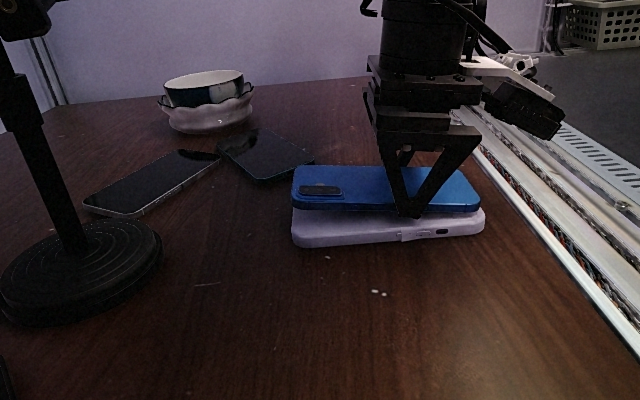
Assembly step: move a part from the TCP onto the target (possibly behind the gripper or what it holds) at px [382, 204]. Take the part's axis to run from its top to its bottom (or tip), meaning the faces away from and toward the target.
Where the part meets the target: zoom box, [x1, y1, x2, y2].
[190, 0, 580, 390]
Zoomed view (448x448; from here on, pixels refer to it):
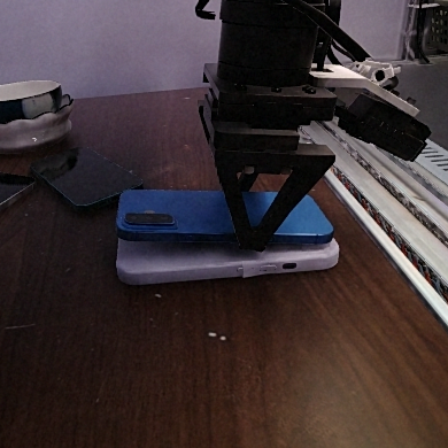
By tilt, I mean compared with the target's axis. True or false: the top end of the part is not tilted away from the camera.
False
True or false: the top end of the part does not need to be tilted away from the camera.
True
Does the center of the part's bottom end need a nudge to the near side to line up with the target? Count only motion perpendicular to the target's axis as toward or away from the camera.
yes
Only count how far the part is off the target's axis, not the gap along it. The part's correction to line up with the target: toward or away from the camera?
Toward
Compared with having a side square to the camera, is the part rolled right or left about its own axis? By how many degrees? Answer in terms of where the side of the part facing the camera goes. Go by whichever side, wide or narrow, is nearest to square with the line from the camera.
right, 9°
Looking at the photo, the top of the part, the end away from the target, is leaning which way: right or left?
right
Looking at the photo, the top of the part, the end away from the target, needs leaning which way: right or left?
left
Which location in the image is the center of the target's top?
(221, 235)
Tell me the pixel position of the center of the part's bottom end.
(219, 219)
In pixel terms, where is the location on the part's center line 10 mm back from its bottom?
(220, 206)
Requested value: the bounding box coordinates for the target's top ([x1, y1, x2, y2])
[115, 203, 345, 272]
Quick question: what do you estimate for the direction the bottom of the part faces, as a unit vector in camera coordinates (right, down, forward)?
[-0.01, 0.89, 0.46]
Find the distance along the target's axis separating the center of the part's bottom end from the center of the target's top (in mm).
10.3 mm
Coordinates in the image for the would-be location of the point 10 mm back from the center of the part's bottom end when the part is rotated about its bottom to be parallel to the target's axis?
(219, 207)
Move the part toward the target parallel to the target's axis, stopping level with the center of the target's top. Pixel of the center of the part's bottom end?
(219, 232)
